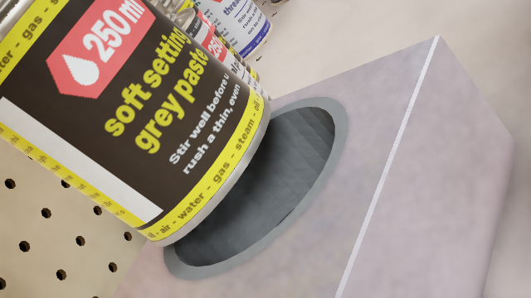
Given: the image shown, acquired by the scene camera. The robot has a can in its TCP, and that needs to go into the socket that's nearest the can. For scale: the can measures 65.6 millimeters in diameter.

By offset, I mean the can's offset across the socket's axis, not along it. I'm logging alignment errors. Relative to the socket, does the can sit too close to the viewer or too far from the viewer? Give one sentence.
It sits too far from the viewer.
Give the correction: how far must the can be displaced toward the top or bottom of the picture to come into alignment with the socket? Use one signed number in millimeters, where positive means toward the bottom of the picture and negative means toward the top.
-7.2 mm
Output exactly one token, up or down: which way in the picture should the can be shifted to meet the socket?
up
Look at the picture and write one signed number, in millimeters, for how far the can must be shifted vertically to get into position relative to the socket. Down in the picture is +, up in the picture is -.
-7.2 mm
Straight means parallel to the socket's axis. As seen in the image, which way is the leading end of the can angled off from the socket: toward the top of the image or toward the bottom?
top
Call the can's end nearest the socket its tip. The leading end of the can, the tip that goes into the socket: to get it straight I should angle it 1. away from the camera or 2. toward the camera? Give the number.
1
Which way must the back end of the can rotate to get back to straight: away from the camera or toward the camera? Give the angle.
Toward the camera, 5°
